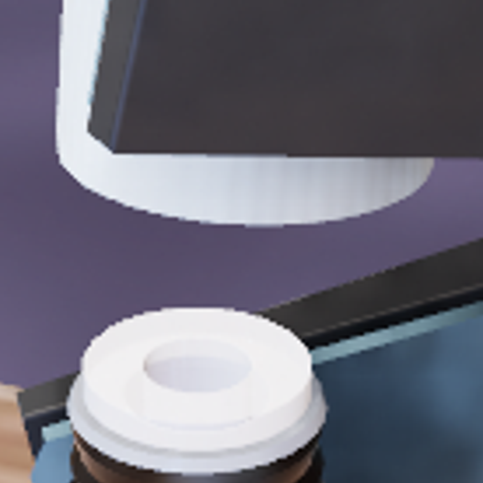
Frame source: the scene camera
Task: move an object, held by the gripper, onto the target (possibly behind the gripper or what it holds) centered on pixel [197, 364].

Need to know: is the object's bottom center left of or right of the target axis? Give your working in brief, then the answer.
Bottom at (245, 153), target at (197, 364)
Gap along the axis ≈ 17.8 mm
Pushed straight on, it lands at (243, 365)
Its miss has a component of 46.4 px right
Scale that way ≈ 13.59 px/mm
Offset = 46.4 / 13.59 = 3.4 mm
So: right

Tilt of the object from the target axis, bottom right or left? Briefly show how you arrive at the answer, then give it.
Bottom at (245, 153)
10 mm back along its center line: (250, 24)
If it were straight, that would be at (246, 30)
The difference has a component of 4.7 px right
At about 14.0 px/mm, that's 4.7 / 14.0 = 0.3 mm
Its back end leans asin(0.3 / 10) = 2° that way, so its bottom points left
So: left

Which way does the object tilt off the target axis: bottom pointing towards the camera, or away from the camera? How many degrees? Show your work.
Bottom at (245, 153)
10 mm back along its center line: (250, 24)
If it were straight, that would be at (246, 30)
The difference has a component of 7.9 px away from the camera
At about 6.45 px/mm, that's 7.9 / 6.45 = 1.2 mm
Its back end leans asin(1.2 / 10) = 7° that way, so its bottom points towards the camera
So: towards, 7 deg
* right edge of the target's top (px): (313, 365)
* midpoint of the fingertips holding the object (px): (182, 46)
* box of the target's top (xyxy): [81, 306, 313, 424]
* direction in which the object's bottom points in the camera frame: [-0.02, 0.92, 0.39]
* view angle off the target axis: 59 deg
